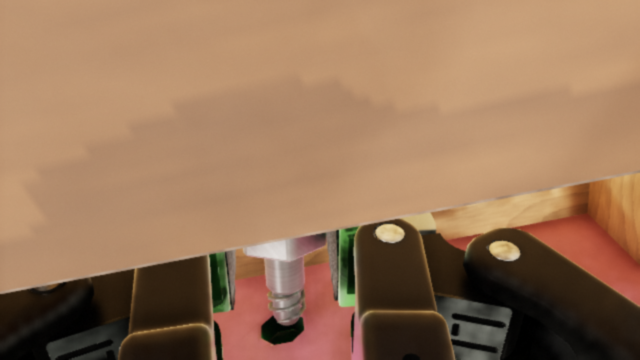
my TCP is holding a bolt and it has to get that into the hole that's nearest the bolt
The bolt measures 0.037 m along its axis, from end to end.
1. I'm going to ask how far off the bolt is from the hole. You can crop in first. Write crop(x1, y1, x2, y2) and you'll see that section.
crop(190, 210, 340, 360)
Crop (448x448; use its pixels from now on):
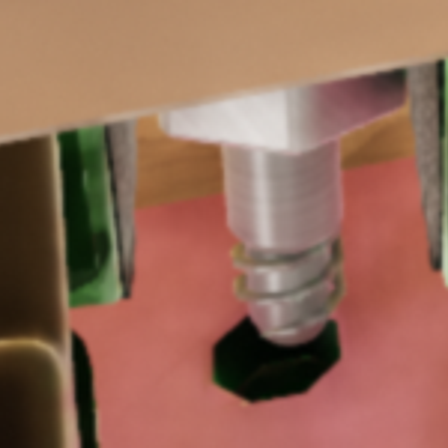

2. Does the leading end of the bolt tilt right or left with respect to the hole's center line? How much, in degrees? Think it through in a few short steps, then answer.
Leading end at [292, 329]
20 mm back along its center line: [280, 127]
If it were straight, that would be at [247, 146]
The difference has a component of 37.0 px right
At about 12.18 px/mm, that's 37.0 / 12.18 = 3.0 mm
Its tail end leans asin(3.0 / 20) = 9° that way, so its leading end points left
Final answer: 9° left

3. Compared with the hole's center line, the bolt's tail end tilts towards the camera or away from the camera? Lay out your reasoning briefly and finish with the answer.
If it were straight, the bolt would be seen about 49° from end-on
It's seen about 55° from end-on
Its tail end leans 55 - 49 = 6° away from the camera, so its leading end points towards the camera
Final answer: Away

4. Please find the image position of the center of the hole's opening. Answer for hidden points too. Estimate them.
[274, 345]

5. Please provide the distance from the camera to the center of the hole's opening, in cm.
15.2 cm

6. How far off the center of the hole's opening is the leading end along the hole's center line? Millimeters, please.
1.9 mm

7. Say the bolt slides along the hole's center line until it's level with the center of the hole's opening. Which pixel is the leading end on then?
[296, 345]
